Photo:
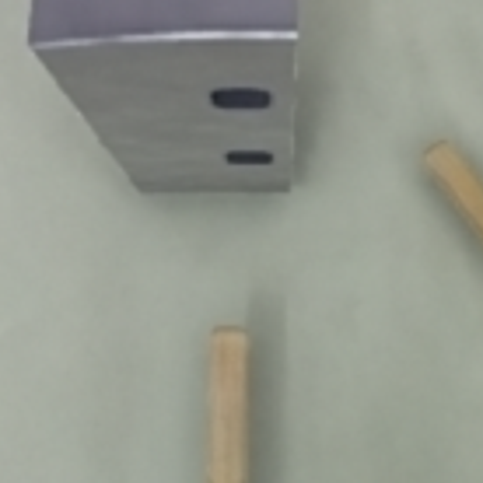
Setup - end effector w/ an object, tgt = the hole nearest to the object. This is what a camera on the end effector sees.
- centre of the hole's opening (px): (249, 158)
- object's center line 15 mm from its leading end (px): (228, 406)
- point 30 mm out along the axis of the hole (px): (245, 306)
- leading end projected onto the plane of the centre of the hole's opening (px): (233, 155)
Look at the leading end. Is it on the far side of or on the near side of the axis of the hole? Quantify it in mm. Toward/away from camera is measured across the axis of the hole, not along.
Can't tell exactly from this view: probably between 8.0 mm to the near side and 3.0 mm to the far side. A closer look or another angle would help.
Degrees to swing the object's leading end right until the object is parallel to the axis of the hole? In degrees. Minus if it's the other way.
0.3
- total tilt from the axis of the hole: 1.2 degrees
